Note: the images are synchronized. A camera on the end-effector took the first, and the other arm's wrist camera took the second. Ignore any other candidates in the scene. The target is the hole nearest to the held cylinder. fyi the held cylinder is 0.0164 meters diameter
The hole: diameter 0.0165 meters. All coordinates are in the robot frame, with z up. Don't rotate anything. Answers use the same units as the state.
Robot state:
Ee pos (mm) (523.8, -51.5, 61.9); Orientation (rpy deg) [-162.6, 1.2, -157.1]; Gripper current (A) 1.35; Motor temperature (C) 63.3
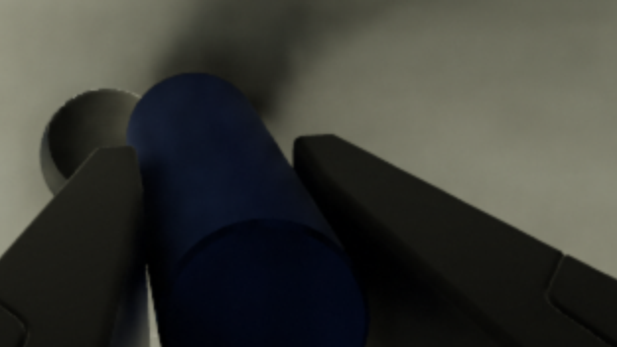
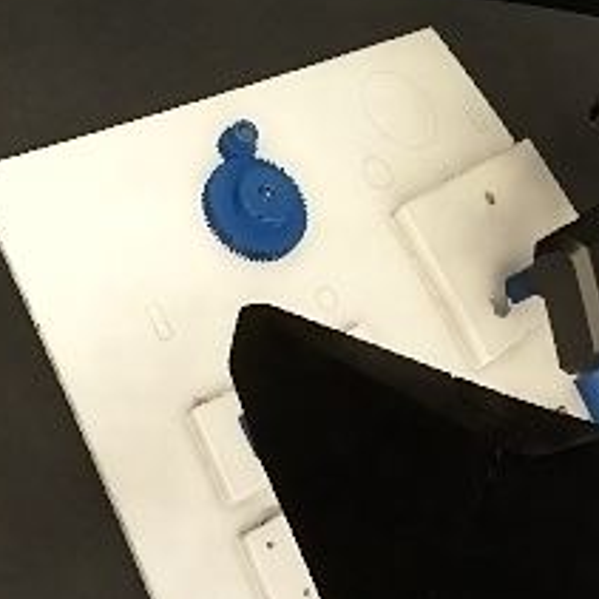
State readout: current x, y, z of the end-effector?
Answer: (523.8, -51.5, 61.9)
